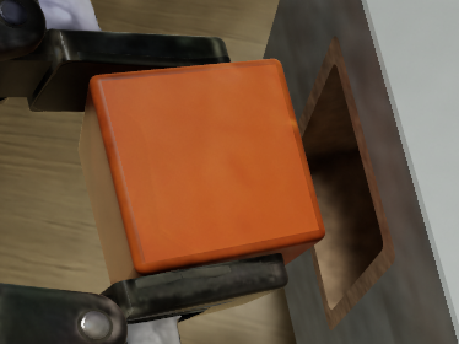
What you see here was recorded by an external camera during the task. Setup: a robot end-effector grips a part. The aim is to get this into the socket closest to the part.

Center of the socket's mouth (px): (332, 195)
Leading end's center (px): (279, 175)
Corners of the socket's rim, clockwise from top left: (335, 59), (384, 246), (330, 311), (292, 157)
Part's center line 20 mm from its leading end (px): (193, 188)
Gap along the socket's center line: 0.011 m
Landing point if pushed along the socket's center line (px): (325, 171)
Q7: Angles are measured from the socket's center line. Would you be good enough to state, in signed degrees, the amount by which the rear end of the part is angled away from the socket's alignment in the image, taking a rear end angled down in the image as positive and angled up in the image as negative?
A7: +3°
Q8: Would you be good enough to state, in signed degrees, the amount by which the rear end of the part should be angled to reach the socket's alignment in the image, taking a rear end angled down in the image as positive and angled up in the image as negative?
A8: -3°
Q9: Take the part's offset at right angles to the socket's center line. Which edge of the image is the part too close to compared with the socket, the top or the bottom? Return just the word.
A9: top
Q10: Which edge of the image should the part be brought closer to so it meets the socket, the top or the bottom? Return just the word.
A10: bottom
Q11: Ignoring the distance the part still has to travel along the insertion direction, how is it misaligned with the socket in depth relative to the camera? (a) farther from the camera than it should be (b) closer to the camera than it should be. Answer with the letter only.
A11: a
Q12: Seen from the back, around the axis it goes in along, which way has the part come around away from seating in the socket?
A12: Clockwise
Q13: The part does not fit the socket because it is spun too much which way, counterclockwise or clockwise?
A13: clockwise
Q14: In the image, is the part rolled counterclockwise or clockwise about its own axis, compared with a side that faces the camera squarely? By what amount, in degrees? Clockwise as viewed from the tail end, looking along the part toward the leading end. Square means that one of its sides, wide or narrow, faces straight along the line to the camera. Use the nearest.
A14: 15° counterclockwise
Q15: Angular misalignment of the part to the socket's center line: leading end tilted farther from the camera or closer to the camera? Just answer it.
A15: Farther
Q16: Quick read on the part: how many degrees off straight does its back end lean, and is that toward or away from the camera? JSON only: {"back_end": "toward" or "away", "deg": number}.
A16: {"back_end": "toward", "deg": 5}
